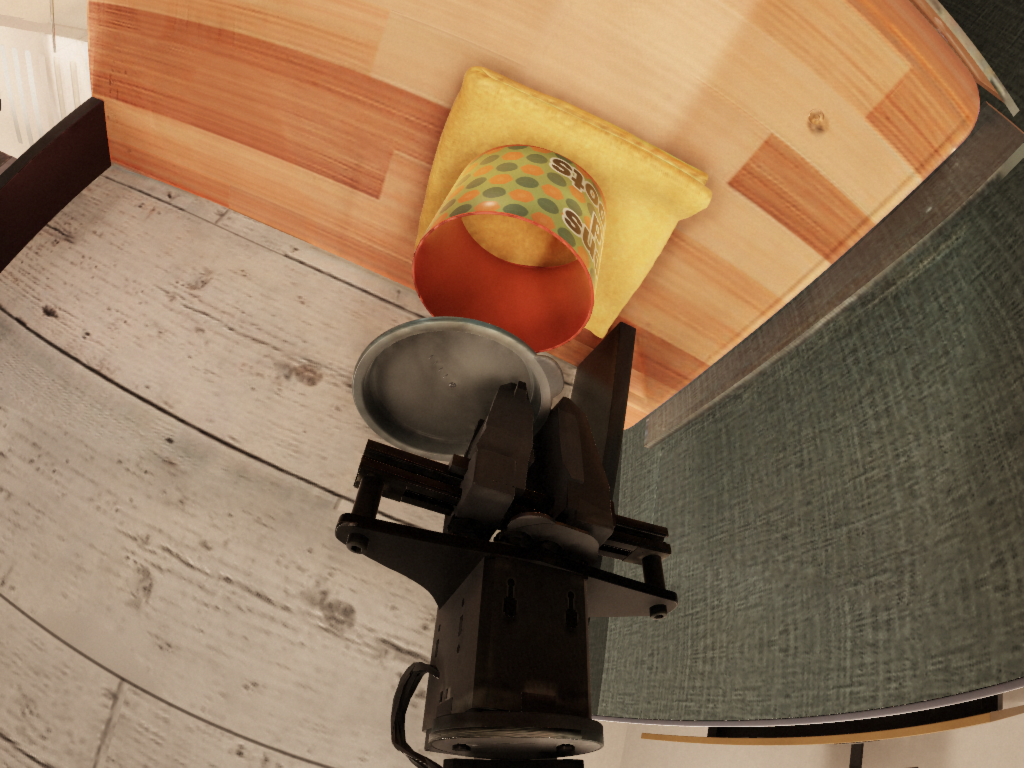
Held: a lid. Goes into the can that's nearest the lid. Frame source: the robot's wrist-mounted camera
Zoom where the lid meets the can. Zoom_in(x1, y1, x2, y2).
zoom_in(350, 180, 710, 540)
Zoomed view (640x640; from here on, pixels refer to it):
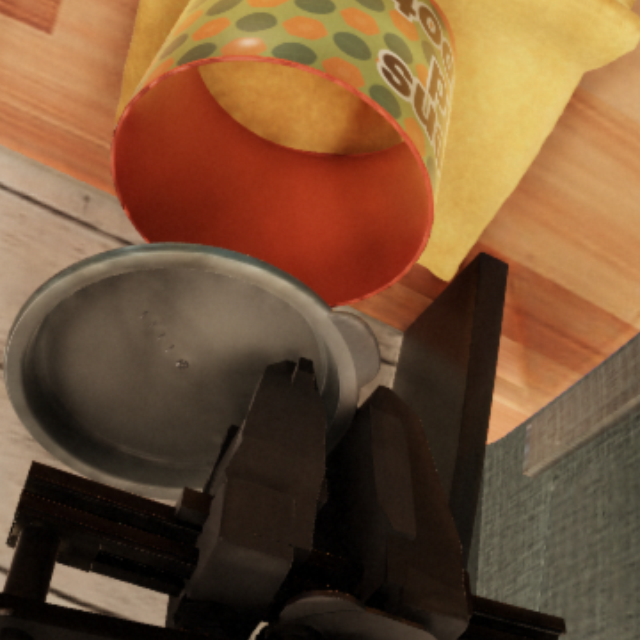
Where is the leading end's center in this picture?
(182,368)
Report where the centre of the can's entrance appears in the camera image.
(266,197)
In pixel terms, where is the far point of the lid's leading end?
(156,459)
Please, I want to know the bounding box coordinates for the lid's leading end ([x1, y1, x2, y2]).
[36, 249, 330, 462]
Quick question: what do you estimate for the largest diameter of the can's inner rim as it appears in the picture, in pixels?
322 px
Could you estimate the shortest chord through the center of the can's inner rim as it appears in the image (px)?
233 px
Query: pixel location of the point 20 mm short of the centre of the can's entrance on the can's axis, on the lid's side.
(240,271)
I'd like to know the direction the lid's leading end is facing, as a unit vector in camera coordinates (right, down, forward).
[-0.02, -0.70, 0.72]
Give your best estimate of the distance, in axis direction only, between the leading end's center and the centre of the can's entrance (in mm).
28.7 mm
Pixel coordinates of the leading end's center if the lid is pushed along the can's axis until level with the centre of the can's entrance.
(222,260)
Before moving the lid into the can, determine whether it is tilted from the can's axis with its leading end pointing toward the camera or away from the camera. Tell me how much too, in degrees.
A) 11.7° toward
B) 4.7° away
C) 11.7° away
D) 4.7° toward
C
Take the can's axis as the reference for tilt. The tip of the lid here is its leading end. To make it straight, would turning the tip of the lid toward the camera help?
Yes
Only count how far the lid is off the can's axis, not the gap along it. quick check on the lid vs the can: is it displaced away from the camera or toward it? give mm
away from the camera, 21.6 mm
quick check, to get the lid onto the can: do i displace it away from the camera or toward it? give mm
toward the camera, 21.6 mm
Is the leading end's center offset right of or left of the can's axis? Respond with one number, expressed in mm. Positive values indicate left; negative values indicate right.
4.0
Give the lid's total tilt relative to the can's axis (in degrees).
15.7°
